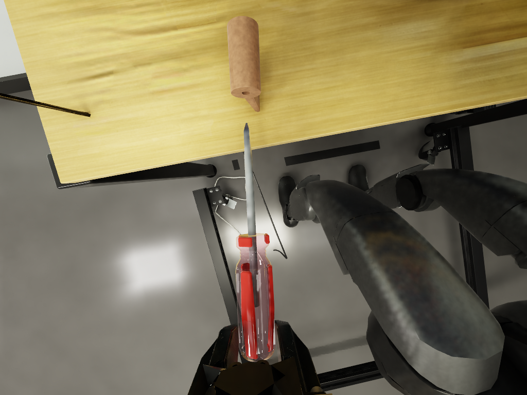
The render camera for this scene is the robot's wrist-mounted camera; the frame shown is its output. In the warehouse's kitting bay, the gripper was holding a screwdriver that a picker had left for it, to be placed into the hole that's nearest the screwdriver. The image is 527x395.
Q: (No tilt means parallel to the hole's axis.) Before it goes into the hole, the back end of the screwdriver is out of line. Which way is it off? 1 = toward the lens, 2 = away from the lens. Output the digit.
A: 1
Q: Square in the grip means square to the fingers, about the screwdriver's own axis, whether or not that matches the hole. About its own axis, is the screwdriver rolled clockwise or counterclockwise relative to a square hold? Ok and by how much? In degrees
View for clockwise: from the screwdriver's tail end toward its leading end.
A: Unclear from this view: probably between 18° clockwise and 49° counterclockwise. A closer look or another angle would help.
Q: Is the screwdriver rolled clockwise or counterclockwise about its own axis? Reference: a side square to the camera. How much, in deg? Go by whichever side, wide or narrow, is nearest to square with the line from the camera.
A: Hard to tell from this view: somewhere between 41° clockwise and 26° counterclockwise. I'd look again from closer, or from another side.
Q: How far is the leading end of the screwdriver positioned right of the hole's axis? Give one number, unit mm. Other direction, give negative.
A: -0.6
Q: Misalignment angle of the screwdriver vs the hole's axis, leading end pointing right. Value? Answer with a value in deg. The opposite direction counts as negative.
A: 0
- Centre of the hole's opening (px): (245,93)
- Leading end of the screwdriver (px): (246,123)
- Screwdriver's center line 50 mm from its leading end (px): (249,192)
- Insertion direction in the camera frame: [-0.04, -0.99, -0.12]
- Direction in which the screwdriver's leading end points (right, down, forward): [-0.05, -1.00, 0.05]
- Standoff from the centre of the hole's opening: 20.6 mm
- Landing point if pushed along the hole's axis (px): (245,93)
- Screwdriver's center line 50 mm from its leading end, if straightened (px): (249,192)
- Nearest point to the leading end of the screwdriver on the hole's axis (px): (247,123)
